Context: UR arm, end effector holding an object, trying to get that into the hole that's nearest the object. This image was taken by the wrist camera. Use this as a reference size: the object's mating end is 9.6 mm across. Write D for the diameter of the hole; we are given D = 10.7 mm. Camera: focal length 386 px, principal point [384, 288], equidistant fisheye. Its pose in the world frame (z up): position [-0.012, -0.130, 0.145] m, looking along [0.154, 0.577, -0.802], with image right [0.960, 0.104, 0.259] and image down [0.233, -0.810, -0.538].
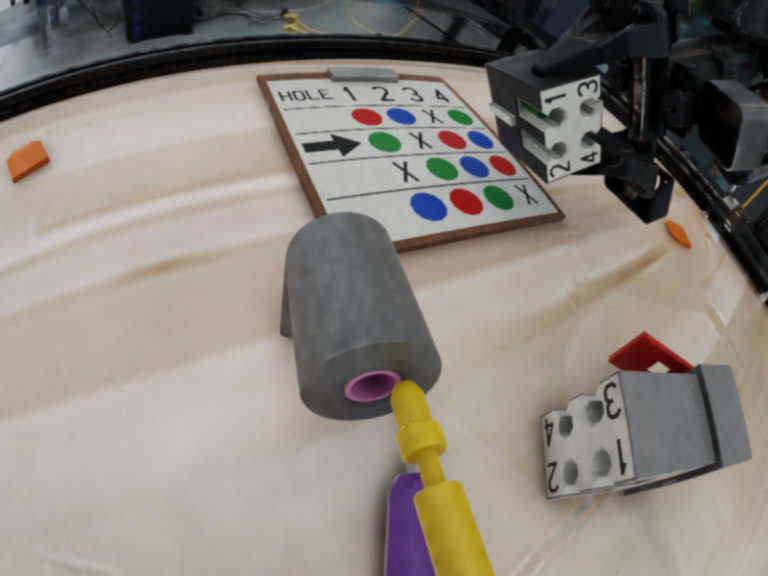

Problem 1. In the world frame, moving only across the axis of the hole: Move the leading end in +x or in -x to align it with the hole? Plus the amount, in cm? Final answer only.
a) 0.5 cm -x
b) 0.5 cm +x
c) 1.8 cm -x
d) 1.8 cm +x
a
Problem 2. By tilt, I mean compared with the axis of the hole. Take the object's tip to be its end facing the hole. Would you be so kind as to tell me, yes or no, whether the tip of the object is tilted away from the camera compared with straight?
Yes
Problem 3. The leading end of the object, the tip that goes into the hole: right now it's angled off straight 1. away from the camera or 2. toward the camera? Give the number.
1
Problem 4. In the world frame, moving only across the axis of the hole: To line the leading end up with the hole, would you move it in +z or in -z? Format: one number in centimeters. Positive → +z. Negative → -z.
-0.3
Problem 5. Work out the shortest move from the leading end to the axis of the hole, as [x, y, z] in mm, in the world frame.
[-5.4, -2.5, -3.2]
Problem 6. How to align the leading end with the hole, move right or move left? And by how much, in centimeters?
Left, 0.7 cm
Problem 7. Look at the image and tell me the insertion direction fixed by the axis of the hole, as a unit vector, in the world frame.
[-0.28, 0.93, -0.24]
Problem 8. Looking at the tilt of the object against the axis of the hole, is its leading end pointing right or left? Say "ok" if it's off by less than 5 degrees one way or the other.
ok
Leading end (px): [403, 386]
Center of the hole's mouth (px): [373, 387]
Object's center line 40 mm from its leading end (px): [460, 559]
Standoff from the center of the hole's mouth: 0.3 cm
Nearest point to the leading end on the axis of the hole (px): [375, 396]
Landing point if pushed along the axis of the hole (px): [400, 376]
